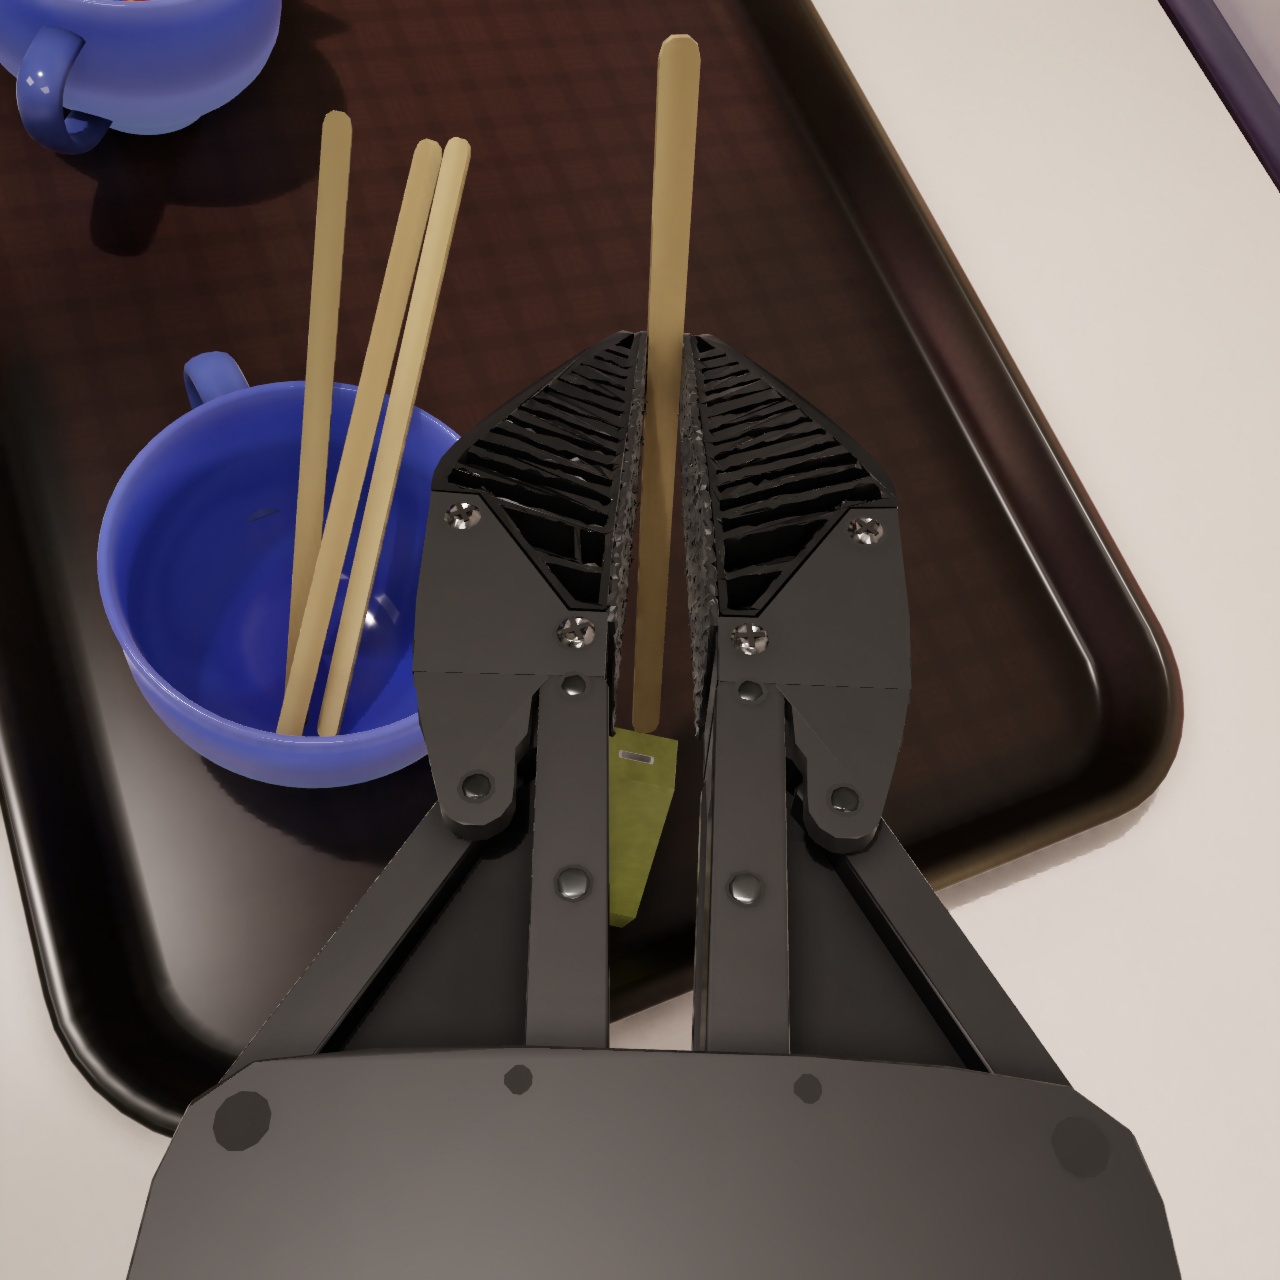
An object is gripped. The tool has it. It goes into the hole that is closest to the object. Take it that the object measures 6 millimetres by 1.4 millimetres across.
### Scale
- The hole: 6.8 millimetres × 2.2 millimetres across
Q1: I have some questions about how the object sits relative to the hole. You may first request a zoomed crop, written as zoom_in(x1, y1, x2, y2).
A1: zoom_in(550, 620, 750, 820)
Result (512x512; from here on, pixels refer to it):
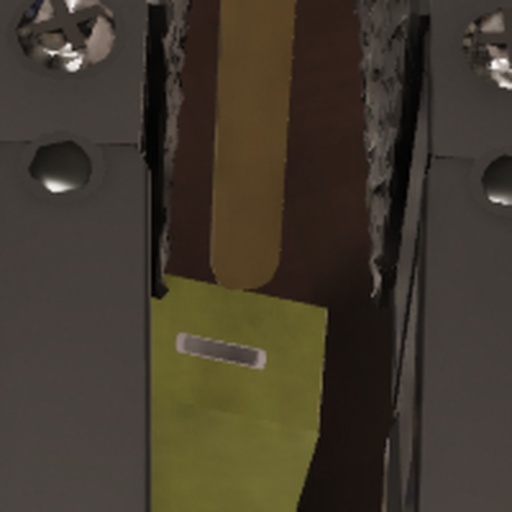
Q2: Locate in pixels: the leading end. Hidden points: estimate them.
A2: (243, 284)
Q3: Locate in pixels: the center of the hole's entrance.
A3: (221, 351)
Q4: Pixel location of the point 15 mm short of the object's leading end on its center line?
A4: (249, 160)
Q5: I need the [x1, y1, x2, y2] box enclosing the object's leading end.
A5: [213, 275, 273, 292]
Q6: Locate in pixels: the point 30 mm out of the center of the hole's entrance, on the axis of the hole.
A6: (295, 77)
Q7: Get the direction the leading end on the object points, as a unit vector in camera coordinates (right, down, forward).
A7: [-0.03, 0.73, 0.68]
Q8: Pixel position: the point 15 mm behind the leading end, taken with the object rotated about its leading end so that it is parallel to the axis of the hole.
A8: (281, 147)
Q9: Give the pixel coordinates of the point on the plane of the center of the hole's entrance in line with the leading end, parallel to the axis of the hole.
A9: (224, 354)
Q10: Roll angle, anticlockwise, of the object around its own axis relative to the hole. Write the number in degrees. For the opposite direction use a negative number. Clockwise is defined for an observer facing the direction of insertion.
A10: 14
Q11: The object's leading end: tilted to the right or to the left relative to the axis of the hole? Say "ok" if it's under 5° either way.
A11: Right
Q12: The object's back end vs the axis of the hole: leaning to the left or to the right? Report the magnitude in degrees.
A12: 8° left
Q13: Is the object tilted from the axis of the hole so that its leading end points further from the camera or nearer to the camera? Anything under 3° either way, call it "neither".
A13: Further
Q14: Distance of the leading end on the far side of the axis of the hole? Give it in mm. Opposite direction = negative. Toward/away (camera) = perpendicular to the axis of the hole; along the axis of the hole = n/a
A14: -0.3
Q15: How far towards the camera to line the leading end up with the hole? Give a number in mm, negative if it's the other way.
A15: -0.3
